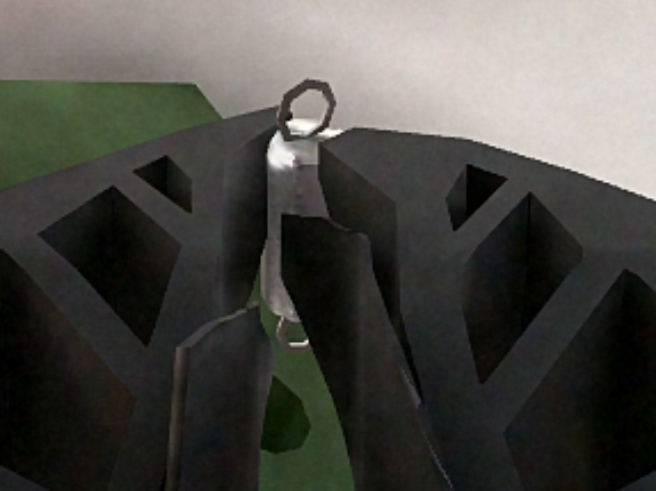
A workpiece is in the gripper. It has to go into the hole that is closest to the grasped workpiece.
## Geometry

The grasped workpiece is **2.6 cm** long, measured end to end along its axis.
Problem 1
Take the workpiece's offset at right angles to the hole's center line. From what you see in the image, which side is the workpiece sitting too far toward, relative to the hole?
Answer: The right
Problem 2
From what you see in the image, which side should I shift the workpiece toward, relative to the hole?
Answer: The left
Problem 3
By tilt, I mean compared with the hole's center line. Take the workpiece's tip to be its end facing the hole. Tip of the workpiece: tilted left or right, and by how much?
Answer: Right by 24.3°
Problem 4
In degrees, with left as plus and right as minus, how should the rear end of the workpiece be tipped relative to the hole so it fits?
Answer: -24.3°
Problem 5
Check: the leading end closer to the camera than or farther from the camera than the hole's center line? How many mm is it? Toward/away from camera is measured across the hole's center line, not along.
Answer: Farther, 4.3 mm
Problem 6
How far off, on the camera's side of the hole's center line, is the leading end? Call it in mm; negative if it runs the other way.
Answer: -4.3
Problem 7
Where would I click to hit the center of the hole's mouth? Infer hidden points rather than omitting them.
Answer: (259, 407)
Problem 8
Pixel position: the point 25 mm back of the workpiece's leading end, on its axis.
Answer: (306, 94)
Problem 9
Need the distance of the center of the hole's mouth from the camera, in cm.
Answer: 12.9 cm
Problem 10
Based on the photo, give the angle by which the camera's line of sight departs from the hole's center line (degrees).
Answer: 53.1°
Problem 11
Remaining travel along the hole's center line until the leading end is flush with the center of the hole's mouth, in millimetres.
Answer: 4.0 mm
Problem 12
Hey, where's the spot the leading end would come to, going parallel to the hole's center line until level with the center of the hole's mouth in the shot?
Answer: (285, 387)
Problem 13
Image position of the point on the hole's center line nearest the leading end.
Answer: (279, 372)
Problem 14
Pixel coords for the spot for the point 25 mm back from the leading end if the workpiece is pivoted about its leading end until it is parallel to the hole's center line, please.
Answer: (434, 123)
